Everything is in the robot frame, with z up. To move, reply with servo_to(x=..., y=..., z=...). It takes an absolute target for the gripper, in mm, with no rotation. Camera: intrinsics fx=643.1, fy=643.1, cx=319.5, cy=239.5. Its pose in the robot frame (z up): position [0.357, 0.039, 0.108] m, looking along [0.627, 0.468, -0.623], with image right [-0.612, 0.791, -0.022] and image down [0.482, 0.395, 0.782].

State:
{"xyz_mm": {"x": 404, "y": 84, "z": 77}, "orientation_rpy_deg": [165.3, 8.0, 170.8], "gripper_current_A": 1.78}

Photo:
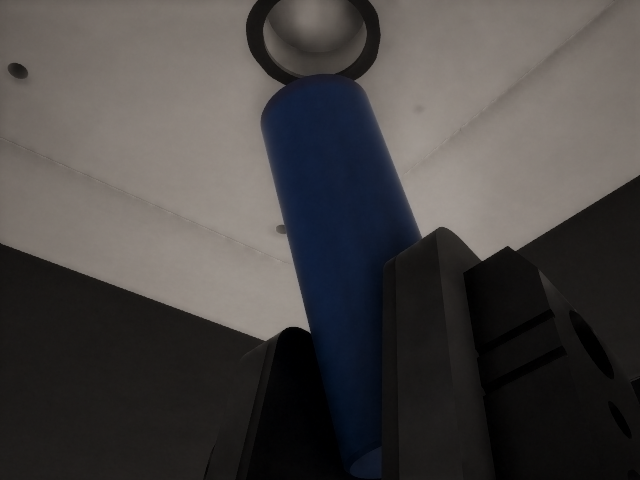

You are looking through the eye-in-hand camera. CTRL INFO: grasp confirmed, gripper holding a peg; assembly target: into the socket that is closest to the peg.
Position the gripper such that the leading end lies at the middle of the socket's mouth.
servo_to(x=404, y=84, z=57)
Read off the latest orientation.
[165.3, 8.0, 170.8]
